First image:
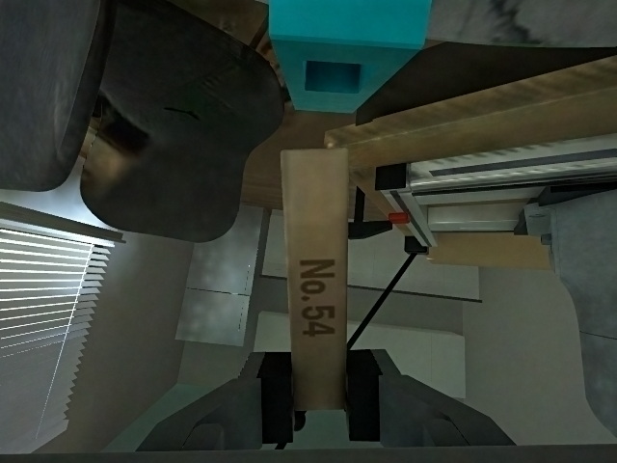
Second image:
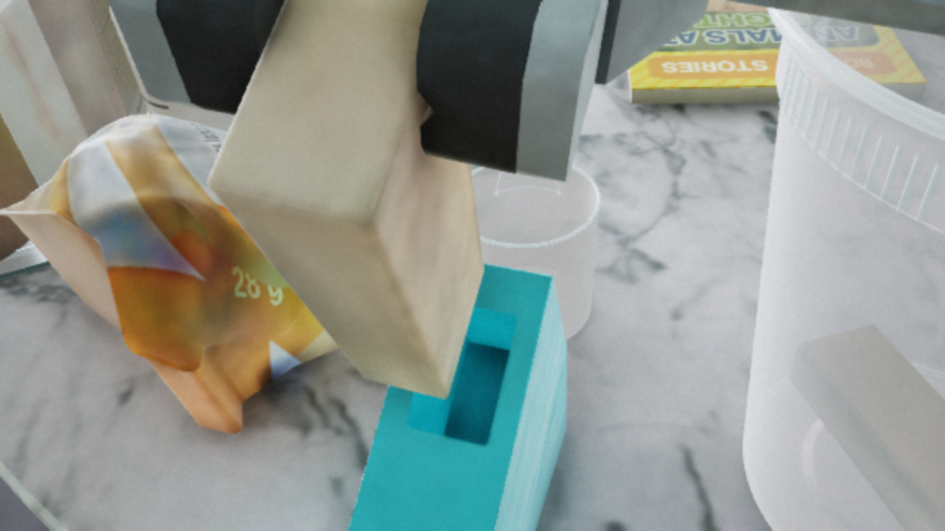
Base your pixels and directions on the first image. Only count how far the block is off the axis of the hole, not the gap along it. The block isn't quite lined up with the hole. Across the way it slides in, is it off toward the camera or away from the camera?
toward
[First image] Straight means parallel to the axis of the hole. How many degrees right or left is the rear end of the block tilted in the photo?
5.2° right.
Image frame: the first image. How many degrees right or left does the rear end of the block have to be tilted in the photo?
5.2° left.
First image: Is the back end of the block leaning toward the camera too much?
Yes
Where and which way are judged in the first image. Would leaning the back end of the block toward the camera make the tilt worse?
Yes
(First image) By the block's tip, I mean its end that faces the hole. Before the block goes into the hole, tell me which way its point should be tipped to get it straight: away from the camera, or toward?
Toward
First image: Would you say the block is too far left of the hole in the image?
Yes
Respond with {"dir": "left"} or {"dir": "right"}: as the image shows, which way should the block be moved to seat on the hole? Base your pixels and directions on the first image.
{"dir": "right"}
